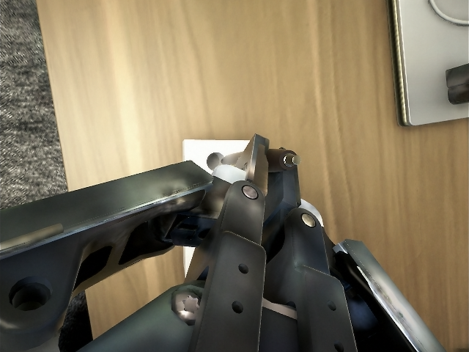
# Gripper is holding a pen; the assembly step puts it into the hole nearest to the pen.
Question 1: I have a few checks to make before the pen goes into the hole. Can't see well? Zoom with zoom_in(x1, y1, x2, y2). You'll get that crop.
zoom_in(160, 130, 260, 230)
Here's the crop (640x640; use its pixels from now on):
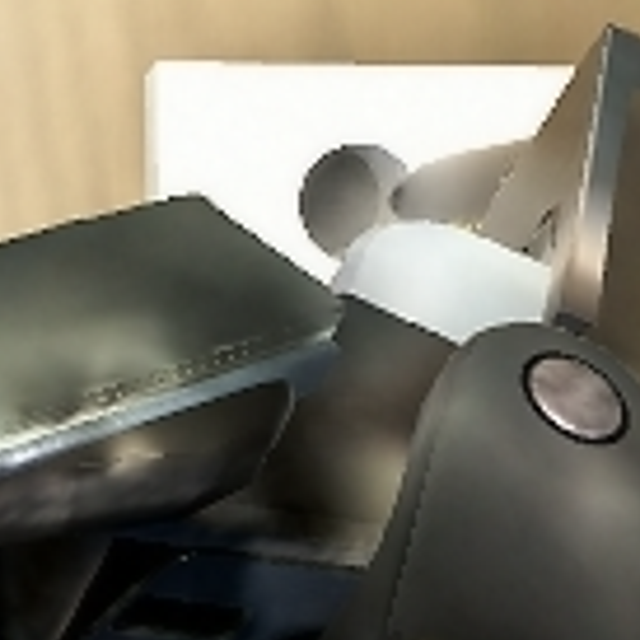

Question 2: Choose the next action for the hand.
Move the pen 0.0059 m left. Then slide it straight in.
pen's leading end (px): (411, 200)
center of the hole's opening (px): (359, 203)
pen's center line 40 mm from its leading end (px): (480, 199)
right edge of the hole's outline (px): (419, 203)
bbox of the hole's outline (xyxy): [298, 142, 419, 264]

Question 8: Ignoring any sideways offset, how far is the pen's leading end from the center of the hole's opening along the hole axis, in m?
Unclear from nearly end-on: about 0.0000 to 0.0140 m. A side view would help.
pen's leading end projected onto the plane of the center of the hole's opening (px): (408, 200)
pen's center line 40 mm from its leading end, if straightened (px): (478, 210)
